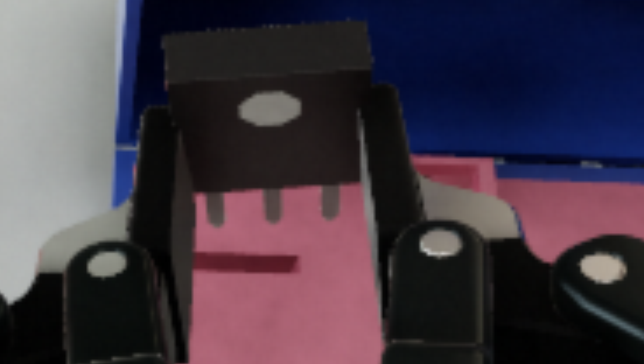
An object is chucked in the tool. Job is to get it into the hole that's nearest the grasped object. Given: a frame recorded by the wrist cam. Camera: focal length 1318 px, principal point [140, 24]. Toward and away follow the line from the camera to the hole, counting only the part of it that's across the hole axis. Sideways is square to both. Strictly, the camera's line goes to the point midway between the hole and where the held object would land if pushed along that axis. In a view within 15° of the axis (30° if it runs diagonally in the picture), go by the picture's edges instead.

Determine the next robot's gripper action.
Swing the object's upper end 11° to the right and 3° toward the viewer, pivoting on its bottom. Twist it 2° clockwise, as seen from its upper end. Move the object 3.3 mm to the left and 3.2 mm away from the viewer. Then guide it straight in.

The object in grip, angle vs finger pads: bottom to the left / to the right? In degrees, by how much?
Left, 3°
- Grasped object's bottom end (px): [273, 222]
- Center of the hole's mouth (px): [239, 262]
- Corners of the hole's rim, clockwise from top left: [178, 250], [299, 255], [300, 274], [178, 270]
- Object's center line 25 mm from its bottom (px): [270, 151]
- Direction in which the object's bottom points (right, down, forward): [0.10, 0.59, 0.80]
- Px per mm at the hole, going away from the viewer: 4.6
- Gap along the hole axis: 34.5 mm
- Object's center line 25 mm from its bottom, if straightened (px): [295, 167]
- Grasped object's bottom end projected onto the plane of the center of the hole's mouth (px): [249, 283]
